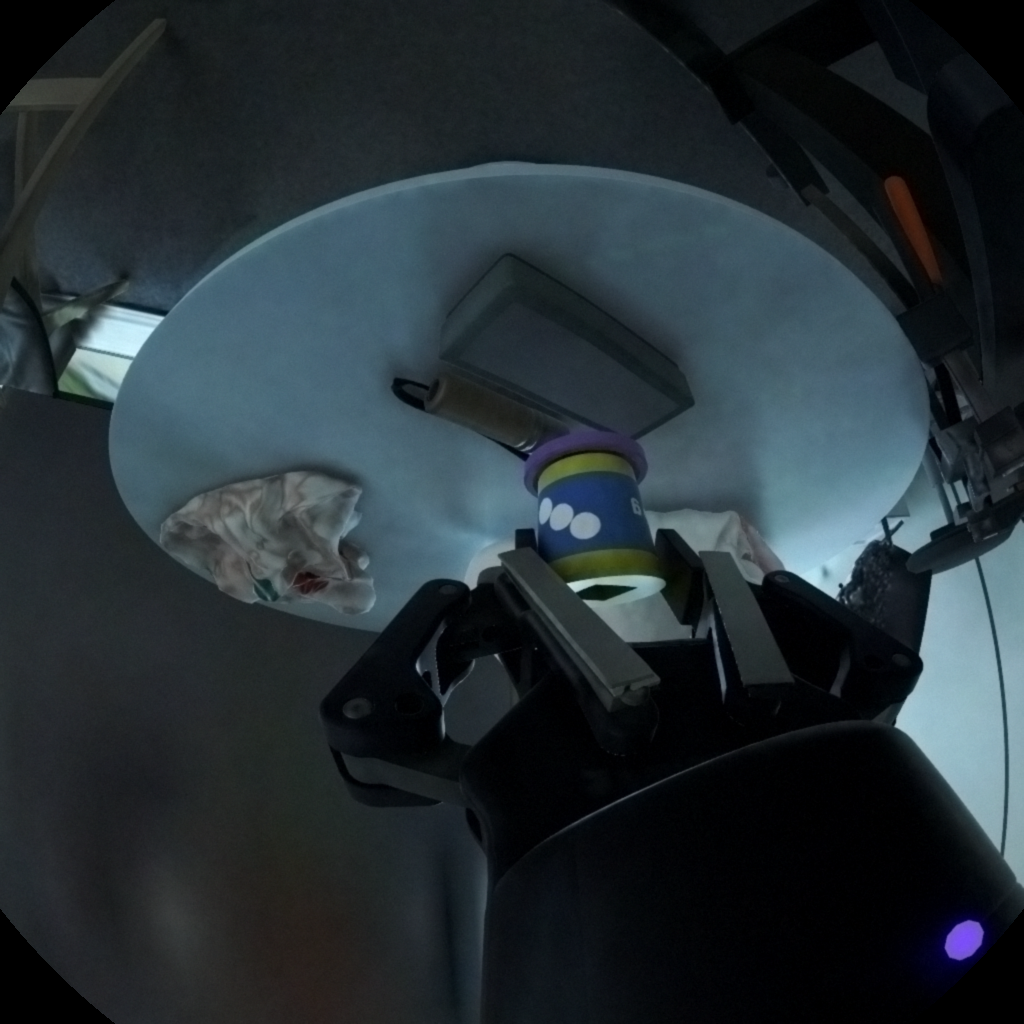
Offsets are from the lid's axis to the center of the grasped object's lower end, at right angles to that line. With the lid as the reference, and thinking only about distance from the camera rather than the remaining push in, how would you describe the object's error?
Closer to the camera than the target
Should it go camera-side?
No.
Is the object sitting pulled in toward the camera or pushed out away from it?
Pulled in toward the camera, 6 mm.
